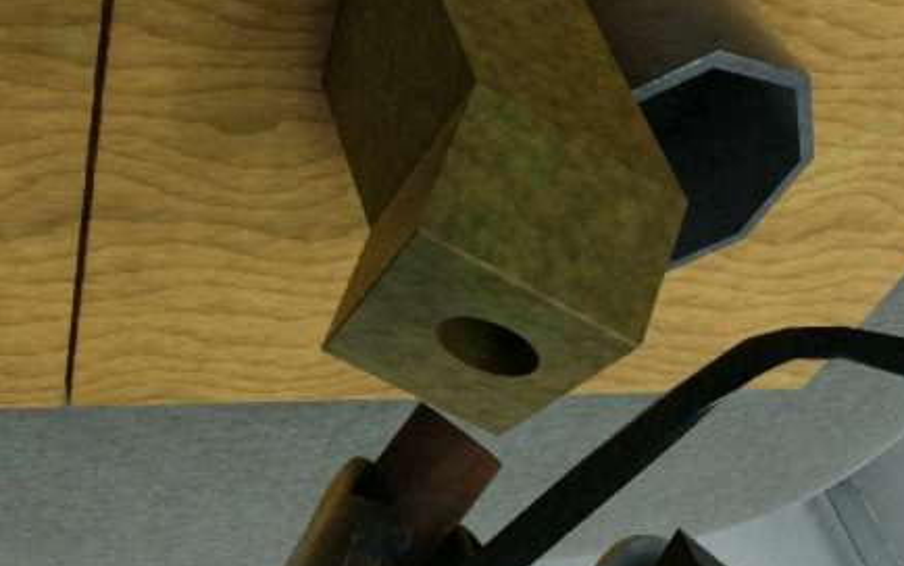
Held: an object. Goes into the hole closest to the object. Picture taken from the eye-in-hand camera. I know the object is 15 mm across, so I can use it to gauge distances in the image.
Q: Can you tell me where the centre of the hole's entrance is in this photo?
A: x=487, y=347
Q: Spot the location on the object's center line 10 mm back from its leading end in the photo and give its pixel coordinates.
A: x=420, y=489
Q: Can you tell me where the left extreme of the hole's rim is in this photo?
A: x=436, y=328
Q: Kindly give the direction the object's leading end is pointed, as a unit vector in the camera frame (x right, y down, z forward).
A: [0.60, -0.80, -0.04]
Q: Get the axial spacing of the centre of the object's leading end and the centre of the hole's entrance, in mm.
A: 16.6 mm
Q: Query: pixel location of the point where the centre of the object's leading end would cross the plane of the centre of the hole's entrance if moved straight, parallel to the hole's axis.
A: x=499, y=334
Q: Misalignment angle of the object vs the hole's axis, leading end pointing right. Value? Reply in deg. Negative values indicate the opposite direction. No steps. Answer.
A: 17
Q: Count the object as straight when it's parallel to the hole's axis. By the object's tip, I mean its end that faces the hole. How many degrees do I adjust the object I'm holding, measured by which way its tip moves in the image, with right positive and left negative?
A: -17°
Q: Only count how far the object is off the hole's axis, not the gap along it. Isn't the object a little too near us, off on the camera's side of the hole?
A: Yes
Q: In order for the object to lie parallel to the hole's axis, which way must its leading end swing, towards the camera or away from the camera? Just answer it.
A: Away
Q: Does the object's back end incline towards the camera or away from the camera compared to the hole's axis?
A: Away
